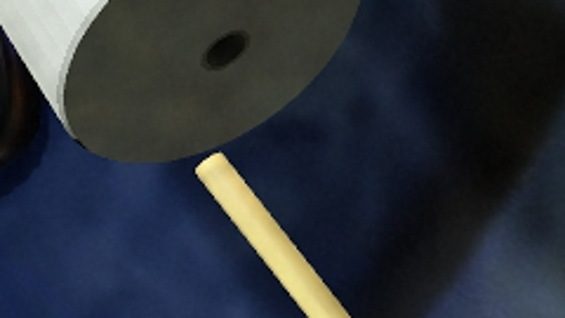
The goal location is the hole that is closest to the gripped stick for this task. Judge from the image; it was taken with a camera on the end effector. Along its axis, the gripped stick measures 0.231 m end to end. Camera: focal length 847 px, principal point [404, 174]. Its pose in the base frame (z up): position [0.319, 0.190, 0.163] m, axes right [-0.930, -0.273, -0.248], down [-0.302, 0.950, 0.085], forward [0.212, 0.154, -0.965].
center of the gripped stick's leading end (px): [208, 162]
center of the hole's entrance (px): [225, 50]
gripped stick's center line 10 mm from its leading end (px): [260, 227]
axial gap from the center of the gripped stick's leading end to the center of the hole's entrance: 8.6 mm
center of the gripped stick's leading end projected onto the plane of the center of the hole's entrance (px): [172, 110]
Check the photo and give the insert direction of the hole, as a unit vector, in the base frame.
[0.84, -0.49, -0.25]
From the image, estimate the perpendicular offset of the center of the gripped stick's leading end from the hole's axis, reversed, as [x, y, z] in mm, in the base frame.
[-5.1, -8.9, 0.3]
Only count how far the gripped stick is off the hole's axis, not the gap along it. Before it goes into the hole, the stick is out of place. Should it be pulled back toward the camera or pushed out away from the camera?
Pulled back
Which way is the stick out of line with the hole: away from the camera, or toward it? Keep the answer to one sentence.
It is out of line away from the camera.
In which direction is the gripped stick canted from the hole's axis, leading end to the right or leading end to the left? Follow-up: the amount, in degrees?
left, 3°
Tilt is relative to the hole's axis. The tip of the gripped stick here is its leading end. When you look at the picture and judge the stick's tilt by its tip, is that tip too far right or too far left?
The tip is too far left.
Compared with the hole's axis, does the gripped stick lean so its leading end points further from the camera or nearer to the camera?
nearer
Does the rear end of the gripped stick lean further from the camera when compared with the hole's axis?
yes
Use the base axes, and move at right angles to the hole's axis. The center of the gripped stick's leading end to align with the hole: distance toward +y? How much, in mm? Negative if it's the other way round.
-8.9
